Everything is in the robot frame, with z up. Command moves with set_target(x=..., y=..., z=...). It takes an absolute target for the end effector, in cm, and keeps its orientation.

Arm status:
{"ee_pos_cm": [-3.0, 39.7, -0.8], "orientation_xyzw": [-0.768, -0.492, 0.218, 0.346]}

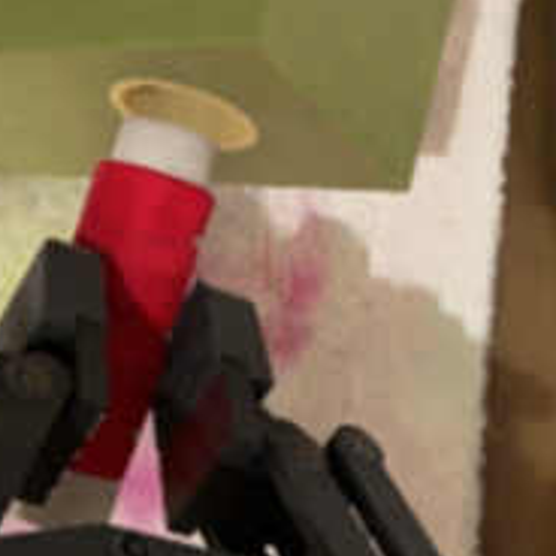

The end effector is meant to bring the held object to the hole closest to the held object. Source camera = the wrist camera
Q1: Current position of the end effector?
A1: [-3.0, 39.7, -0.8]
